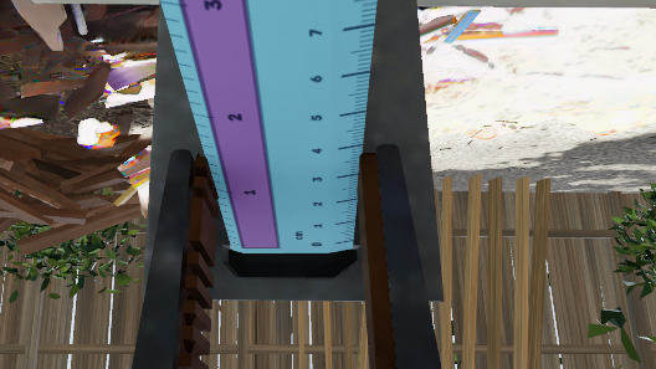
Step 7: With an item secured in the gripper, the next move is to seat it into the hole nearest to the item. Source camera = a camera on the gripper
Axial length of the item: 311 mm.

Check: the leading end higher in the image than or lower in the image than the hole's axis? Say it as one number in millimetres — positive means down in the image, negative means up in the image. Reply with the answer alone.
-2.5
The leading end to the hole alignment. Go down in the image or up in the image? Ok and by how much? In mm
2.5 mm down
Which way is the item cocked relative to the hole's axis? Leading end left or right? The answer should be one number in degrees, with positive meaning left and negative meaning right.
-1
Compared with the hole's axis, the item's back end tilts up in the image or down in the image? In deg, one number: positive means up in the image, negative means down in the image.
+20
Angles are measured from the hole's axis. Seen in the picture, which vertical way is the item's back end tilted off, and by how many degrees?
Up, 20°
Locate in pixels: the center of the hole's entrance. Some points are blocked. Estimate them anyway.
(291, 261)
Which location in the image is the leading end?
(291, 249)
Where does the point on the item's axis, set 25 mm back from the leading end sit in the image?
(286, 200)
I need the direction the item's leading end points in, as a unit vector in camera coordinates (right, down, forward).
[0.10, 0.61, 0.78]
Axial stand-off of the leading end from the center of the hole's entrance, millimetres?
Unclear when looking along the axis: roughly 2 to 18 mm. A side view would help.
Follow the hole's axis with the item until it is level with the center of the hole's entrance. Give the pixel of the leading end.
(291, 251)
